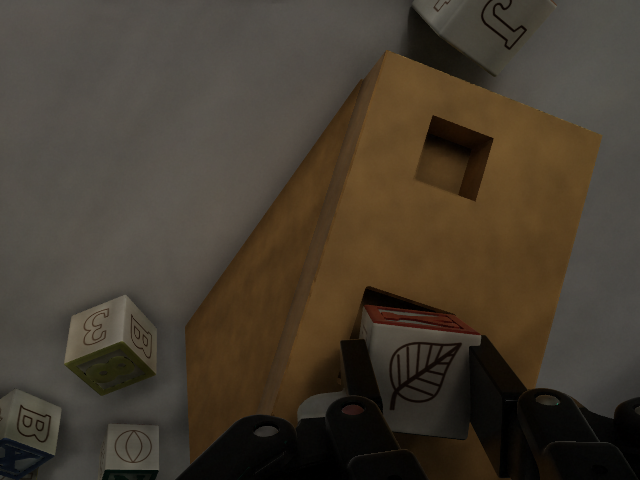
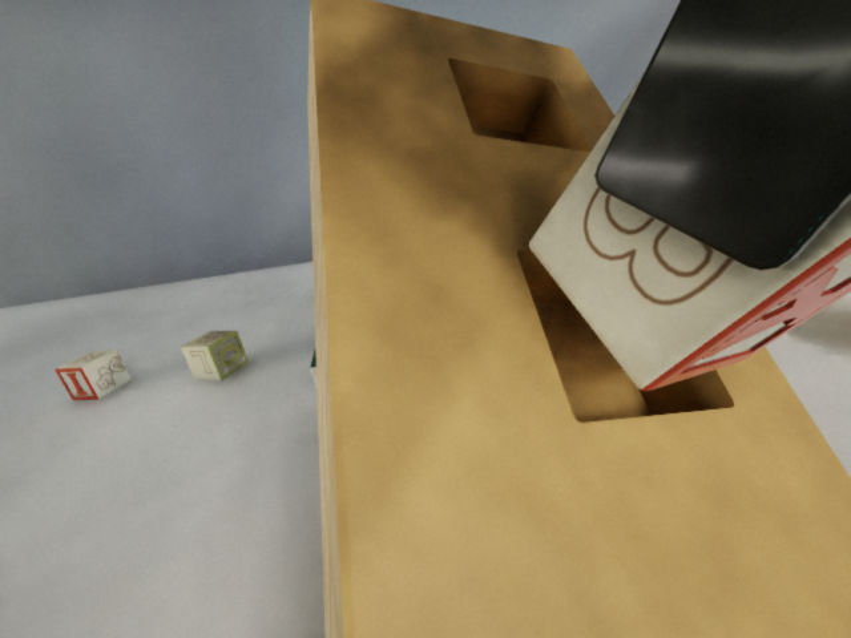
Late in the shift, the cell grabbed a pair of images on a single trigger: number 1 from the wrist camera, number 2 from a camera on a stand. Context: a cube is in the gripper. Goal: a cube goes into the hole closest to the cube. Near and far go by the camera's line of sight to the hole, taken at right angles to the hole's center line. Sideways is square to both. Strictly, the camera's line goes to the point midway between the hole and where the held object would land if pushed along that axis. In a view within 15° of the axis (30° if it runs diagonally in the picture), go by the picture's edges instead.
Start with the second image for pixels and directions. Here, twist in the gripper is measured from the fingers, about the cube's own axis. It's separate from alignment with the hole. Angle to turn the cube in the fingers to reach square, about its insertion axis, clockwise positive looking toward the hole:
-9°
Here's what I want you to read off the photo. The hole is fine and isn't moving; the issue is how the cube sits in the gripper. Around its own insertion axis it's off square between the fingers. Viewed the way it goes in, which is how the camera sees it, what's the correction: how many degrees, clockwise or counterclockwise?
9 degrees counterclockwise
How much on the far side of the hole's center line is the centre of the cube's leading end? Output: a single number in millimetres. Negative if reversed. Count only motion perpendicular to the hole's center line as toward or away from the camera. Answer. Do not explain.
0
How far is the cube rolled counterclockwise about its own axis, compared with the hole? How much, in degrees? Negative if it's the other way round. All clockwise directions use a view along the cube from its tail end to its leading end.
12
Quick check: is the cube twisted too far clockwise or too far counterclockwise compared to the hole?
counterclockwise
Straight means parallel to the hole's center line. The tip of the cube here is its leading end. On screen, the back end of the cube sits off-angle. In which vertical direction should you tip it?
Down
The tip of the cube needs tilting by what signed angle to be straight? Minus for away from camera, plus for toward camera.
-10°
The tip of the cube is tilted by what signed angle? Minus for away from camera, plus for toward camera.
+10°
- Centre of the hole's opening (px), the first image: (397, 348)
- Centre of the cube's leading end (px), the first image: (403, 355)
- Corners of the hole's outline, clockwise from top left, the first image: (366, 285), (457, 314), (429, 411), (335, 383)
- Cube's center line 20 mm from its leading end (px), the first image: (414, 371)
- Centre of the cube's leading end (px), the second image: (632, 304)
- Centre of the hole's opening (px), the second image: (621, 325)
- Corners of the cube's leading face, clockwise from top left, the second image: (523, 245), (627, 246), (741, 363), (639, 395)
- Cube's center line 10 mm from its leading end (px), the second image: (677, 261)
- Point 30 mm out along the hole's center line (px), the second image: (786, 198)
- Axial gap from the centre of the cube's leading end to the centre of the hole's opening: 5 mm
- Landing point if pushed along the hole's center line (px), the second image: (614, 318)
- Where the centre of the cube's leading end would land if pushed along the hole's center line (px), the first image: (398, 353)
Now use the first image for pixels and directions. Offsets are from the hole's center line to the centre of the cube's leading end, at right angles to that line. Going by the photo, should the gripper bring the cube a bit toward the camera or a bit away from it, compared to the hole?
A bit toward the camera, 1 mm.
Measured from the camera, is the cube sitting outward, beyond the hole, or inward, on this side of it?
Outward
